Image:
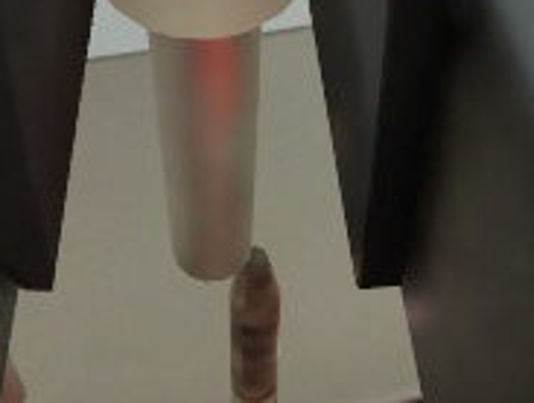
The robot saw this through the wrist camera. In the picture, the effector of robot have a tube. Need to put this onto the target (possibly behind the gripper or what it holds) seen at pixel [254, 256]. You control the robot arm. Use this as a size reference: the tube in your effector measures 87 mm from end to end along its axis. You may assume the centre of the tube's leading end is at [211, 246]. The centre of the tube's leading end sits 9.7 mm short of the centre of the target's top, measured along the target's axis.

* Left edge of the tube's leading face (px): [171, 246]

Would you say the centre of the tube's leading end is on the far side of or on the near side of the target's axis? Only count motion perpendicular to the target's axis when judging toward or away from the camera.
Near side

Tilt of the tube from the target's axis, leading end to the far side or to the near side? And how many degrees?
Far side, 8°

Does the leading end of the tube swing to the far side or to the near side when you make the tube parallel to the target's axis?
Near side
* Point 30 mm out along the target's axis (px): [254, 143]
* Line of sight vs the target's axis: 32°
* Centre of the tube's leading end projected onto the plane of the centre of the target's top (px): [213, 278]
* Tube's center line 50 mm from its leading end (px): [205, 52]
